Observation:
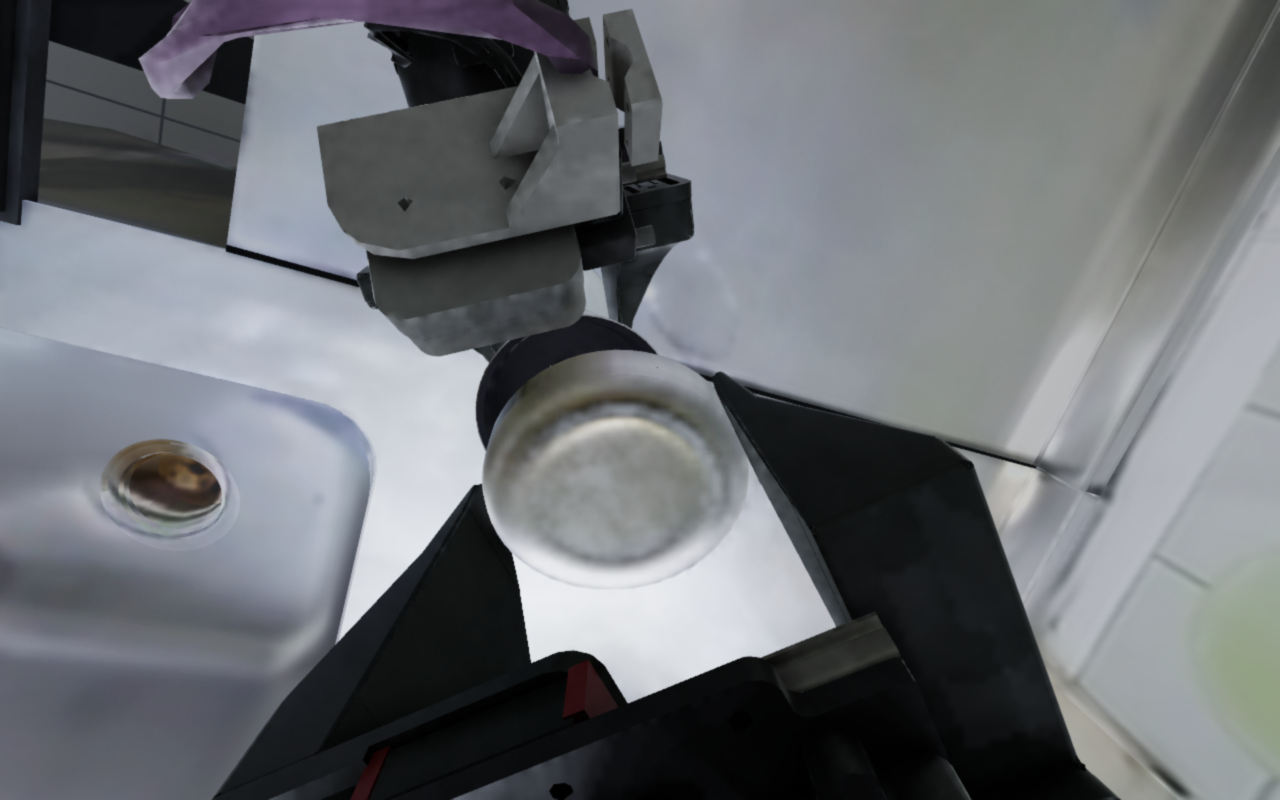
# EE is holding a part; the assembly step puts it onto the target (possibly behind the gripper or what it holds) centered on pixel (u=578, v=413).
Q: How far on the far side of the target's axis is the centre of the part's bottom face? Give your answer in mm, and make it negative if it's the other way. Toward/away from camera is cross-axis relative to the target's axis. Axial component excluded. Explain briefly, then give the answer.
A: Leading end at [616, 466], target at [578, 413]
Gap along the axis ≈ 37.7 mm
Pushed straight on, it lands at [600, 416]
Its miss has a component of 8.8 px further from the camera
Scale that way ≈ 3.01 px/mm
Offset = 8.8 / 3.01 = 2.9 mm
Final answer: +2.9
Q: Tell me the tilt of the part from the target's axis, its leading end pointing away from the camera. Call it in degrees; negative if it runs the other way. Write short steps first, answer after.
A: If it were straight, the part would be seen about 25° from end-on
It's seen about 34° from end-on
Its tail end leans 34 - 25 = 9° further from the camera, so its leading end points nearer to the camera
Final answer: -9
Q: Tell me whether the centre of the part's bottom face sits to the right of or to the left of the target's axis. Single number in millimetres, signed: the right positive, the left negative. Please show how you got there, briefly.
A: Leading end at [616, 466], target at [578, 413]
Gap along the axis ≈ 37.7 mm
Pushed straight on, it lands at [600, 416]
Its miss has a component of 20.7 px to the right
Scale that way ≈ 3.22 px/mm
Offset = 20.7 / 3.22 = 6.4 mm
Final answer: +6.4
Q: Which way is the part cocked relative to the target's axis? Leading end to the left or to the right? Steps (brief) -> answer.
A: Leading end at [616, 466]
10 mm back along its center line: [618, 489]
If it were straight, that would be at [621, 483]
The difference has a component of 4.4 px to the left
At about 4.16 px/mm, that's 4.4 / 4.16 = 1.1 mm
Its tail end leans asin(1.1 / 10) = 6° that way, so its leading end points to the right
Final answer: Right
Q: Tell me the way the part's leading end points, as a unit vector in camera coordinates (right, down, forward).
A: [-0.09, -0.47, 0.88]
